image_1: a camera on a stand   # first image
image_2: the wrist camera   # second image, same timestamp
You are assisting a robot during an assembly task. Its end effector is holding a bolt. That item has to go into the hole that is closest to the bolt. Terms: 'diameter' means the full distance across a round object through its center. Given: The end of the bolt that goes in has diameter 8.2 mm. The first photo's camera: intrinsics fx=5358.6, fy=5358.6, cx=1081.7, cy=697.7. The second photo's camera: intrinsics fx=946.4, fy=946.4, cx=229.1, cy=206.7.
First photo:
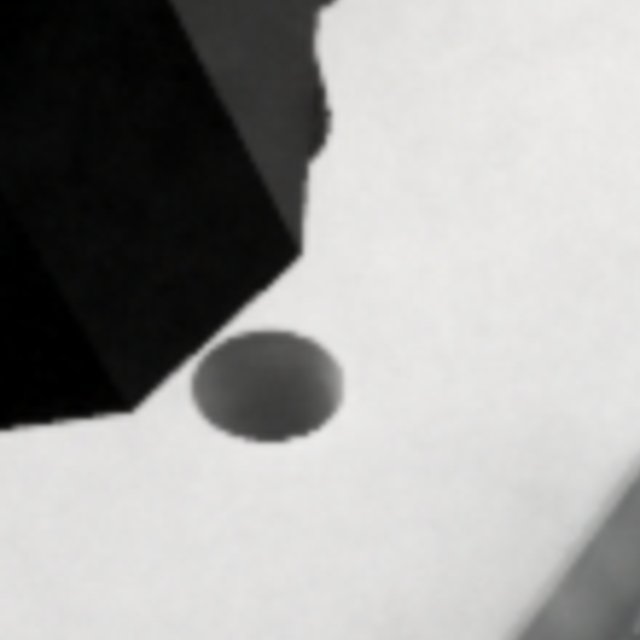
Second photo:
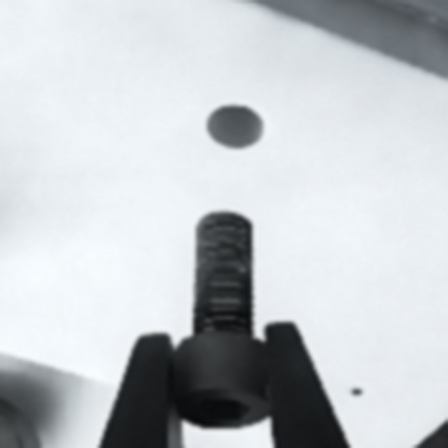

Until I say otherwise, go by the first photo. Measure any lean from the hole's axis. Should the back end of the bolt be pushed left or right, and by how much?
Right, 8°

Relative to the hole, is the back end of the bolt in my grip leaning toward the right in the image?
No
